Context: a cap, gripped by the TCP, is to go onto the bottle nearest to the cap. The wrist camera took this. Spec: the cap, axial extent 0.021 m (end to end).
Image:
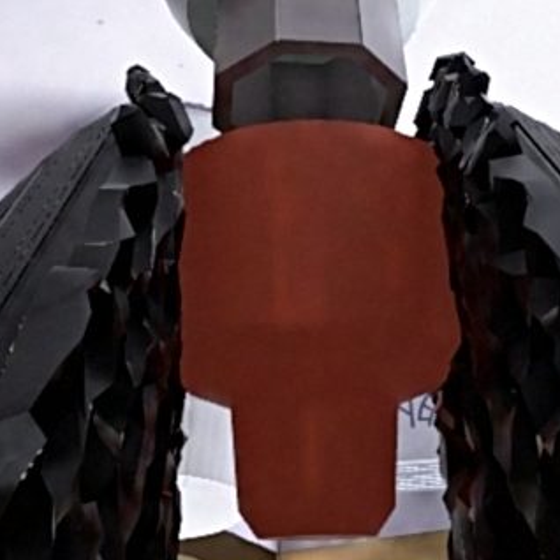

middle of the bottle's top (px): [307, 107]
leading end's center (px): [310, 184]
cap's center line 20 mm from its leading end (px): [316, 516]
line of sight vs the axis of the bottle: 50°
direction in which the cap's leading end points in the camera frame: [-0.03, -0.88, 0.47]
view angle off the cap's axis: 67°
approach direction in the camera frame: [-0.03, -0.77, 0.63]
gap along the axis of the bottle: 6.5 mm
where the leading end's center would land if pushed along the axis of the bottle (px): [308, 109]
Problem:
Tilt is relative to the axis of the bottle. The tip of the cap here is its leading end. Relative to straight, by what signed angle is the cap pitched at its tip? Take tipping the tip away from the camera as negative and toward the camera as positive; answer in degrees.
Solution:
+11°
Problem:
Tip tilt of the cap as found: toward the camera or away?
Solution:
As found, the tip is tilted 11° toward the camera.
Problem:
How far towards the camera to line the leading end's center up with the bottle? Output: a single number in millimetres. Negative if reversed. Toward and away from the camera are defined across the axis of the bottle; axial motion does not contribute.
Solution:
0.2
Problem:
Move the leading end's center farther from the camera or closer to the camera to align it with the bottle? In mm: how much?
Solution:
closer, 0.2 mm
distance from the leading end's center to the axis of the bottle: 0.2 mm
